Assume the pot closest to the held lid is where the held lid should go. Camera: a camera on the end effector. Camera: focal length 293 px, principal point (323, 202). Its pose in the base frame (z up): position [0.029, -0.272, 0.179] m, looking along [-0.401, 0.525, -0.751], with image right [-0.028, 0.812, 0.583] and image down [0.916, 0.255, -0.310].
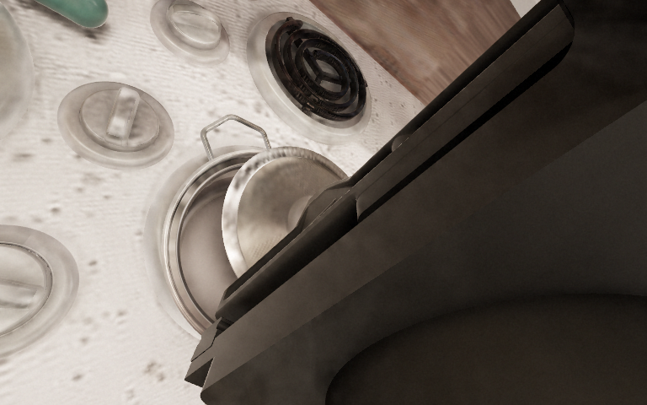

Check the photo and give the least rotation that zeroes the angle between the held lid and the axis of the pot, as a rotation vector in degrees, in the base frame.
[0, -1, 0]
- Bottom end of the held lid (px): (310, 227)
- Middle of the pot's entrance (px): (277, 243)

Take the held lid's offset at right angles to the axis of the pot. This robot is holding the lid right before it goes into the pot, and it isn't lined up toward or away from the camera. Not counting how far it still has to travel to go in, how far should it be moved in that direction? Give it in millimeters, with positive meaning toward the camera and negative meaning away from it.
+21 mm

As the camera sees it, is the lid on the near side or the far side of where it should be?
the far side

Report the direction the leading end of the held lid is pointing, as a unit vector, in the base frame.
[-0.01, 0.00, -1.00]
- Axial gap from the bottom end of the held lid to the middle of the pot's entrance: 2 mm

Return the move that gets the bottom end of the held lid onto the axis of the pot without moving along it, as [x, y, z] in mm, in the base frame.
[11.3, -17.3, 0.0]

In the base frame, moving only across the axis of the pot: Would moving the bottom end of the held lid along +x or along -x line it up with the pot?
+x
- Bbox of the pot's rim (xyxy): [168, 153, 352, 353]
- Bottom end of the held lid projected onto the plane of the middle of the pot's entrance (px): (308, 228)
